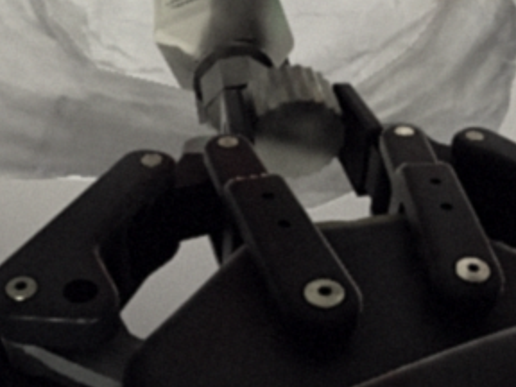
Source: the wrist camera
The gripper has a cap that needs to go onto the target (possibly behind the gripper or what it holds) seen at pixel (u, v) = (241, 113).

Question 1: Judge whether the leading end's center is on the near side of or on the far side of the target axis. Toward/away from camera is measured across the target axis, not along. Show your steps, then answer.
Leading end at (285, 106), target at (241, 113)
Gap along the axis ≈ 8.4 mm
Pushed straight on, it lands at (280, 90)
Its miss has a component of 11.7 px to the near side
Scale that way ≈ 2.12 px/mm
Offset = 11.7 / 2.12 = 5.5 mm
So: Near side
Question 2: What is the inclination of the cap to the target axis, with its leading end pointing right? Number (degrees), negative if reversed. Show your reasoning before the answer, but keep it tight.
Leading end at (285, 106)
10 mm back along its center line: (291, 124)
If it were straight, that would be at (292, 126)
The difference has a component of 0.5 px left
At about 3.15 px/mm, that's 0.5 / 3.15 = 0.2 mm
Its back end leans asin(0.2 / 10) = 1° that way, so its leading end points right
So: 1
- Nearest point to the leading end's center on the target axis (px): (245, 129)
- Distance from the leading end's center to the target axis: 16.0 mm
